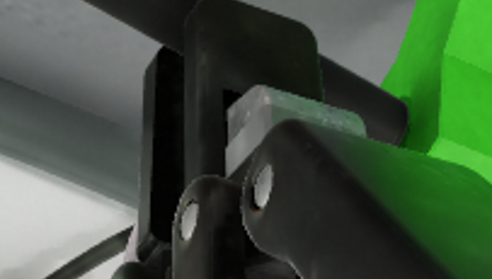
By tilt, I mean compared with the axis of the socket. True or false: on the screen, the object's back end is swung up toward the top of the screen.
True

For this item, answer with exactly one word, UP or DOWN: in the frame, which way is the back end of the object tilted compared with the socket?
UP

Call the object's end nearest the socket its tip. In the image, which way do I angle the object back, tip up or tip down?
Tip up

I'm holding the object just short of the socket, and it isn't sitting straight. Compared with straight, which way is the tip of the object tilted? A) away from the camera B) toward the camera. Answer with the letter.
B

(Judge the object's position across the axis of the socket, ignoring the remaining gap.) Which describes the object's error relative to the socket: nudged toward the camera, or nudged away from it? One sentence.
It's nudged toward the camera.
